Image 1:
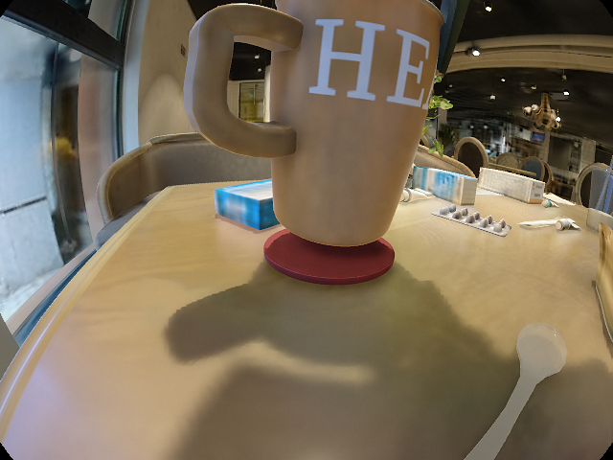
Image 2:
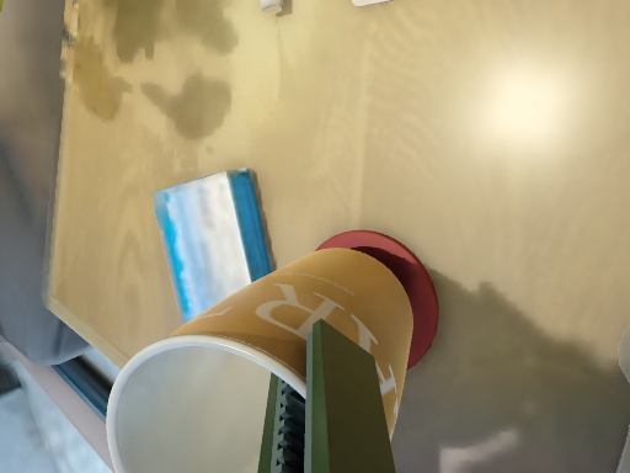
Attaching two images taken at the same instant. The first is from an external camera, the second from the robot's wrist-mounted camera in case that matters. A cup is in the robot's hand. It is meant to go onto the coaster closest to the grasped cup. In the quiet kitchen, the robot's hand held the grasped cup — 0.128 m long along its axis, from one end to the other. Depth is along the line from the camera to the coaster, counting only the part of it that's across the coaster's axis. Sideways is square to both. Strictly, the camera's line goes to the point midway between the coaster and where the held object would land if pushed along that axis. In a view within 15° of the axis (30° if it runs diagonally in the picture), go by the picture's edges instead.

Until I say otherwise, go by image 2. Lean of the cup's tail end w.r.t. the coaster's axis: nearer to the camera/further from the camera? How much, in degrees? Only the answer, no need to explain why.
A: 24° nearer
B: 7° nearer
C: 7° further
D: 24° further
B
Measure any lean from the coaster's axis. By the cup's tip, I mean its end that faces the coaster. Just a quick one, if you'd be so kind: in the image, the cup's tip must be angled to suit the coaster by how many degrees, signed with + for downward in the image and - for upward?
+10°
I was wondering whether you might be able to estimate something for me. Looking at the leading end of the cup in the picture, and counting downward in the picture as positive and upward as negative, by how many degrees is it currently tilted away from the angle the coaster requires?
-10°
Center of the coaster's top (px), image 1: (329, 244)
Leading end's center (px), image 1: (331, 214)
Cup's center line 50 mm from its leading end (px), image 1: (343, 138)
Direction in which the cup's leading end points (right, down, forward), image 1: [-0.09, 0.85, 0.52]
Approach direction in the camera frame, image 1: [-0.03, 0.94, 0.34]
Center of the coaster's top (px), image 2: (362, 305)
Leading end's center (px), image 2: (344, 313)
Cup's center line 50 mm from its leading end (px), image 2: (312, 355)
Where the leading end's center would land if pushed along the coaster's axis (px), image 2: (360, 303)
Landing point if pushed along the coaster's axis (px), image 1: (330, 243)
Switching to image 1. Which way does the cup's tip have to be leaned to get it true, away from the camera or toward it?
Toward
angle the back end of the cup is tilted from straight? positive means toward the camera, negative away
+11°
